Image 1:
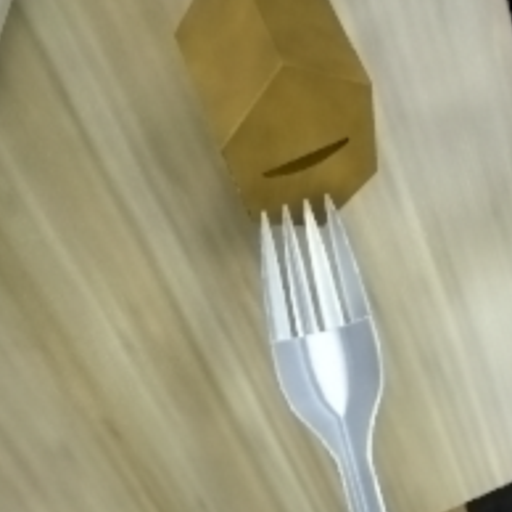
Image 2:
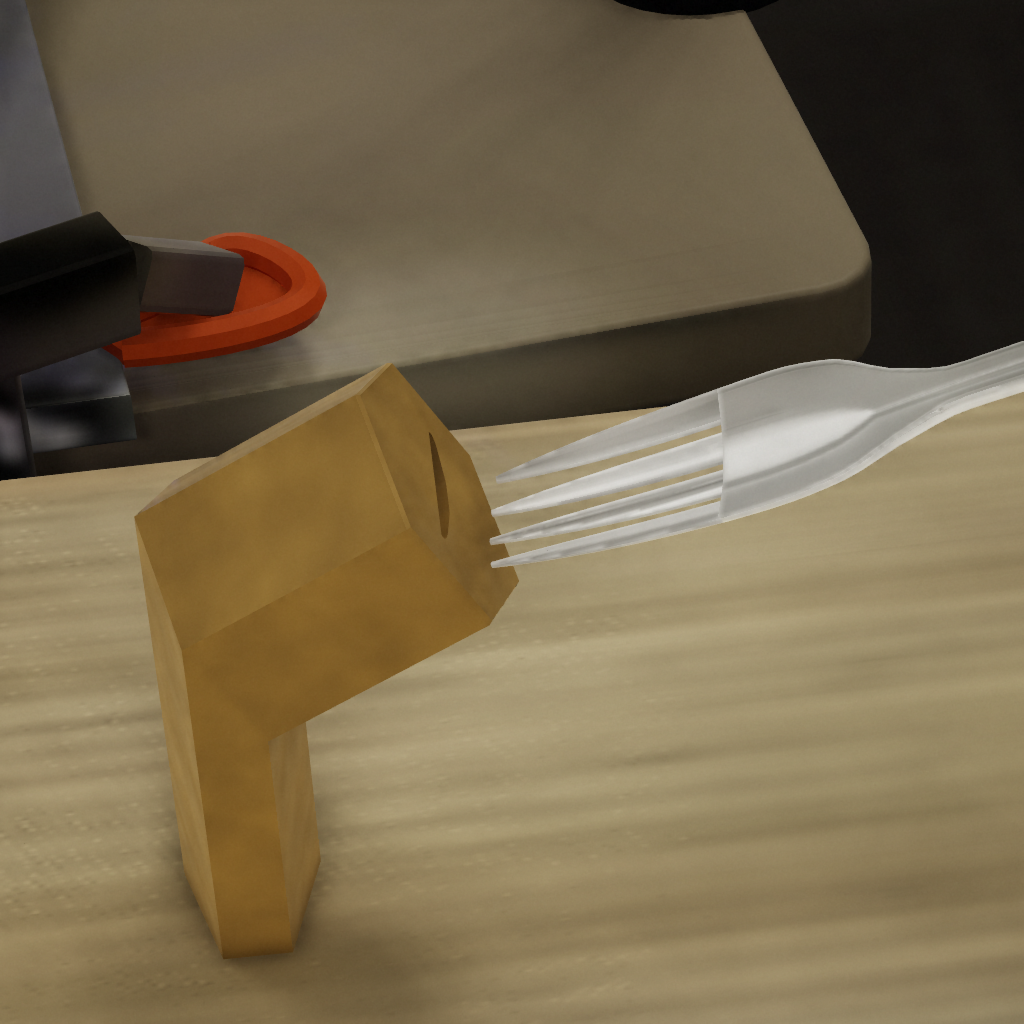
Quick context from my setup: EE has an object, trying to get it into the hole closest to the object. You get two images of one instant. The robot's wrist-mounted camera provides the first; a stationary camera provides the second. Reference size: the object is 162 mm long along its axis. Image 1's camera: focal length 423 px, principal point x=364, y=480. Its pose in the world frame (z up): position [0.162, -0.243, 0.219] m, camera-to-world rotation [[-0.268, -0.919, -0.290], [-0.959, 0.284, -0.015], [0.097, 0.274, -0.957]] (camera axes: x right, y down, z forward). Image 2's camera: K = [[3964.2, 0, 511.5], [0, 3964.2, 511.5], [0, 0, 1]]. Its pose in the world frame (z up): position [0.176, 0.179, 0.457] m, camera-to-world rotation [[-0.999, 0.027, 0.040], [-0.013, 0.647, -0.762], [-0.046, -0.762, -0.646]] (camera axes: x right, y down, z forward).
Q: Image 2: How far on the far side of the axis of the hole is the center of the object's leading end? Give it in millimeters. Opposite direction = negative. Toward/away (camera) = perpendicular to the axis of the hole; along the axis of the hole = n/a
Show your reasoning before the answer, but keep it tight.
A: Image 2: leading end at x=490, y=525, hole at x=441, y=490
Image 1: leading end at x=294, y=201, hole at x=306, y=161
Let g be the gap along the axis, d the offset away from image 2's camera, and s the offset downward in image 2
s ≈ 7.7 mm
In image 2 it looks 3.7 mm out along the axis: 0.96 g + 0.29 d = 3.7
In image 1 it looks -7.1 mm across the axis (right is positive): 0.68 d - 0.73 s = -7.1
Solving: g = 4.5 mm, d = -2.2 mm
=> -2.2
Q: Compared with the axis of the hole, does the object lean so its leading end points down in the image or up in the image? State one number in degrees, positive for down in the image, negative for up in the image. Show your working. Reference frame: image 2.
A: Leading end at x=490, y=525
50 mm back along its center line: x=819, y=431
If it were straight, that would be at x=796, y=362
The difference has a component of 71.1 px down in the image
At about 7.26 px/mm, that's 71.1 / 7.26 = 9.8 mm
Its rear end leans asin(9.8 / 50) = 11° that way, so its leading end points up in the image
=> -11
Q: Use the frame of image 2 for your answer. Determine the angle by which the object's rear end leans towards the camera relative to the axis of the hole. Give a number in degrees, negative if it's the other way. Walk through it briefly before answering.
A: If it were straight, the object would be seen about 74° from end-on
It's seen about 70° from end-on
Its rear end leans 74 - 70 = 4° closer to the camera, so its leading end points farther from the camera
=> 4
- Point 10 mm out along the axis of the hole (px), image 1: x=320, y=192
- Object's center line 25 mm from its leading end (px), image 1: x=314, y=291
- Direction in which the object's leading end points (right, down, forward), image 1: [-0.22, -0.97, 0.09]
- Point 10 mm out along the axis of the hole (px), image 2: x=500, y=458
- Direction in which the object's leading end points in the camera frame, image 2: [-0.91, 0.26, 0.33]
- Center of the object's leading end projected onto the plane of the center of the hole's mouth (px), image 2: x=463, y=540
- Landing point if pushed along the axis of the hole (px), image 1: x=288, y=188
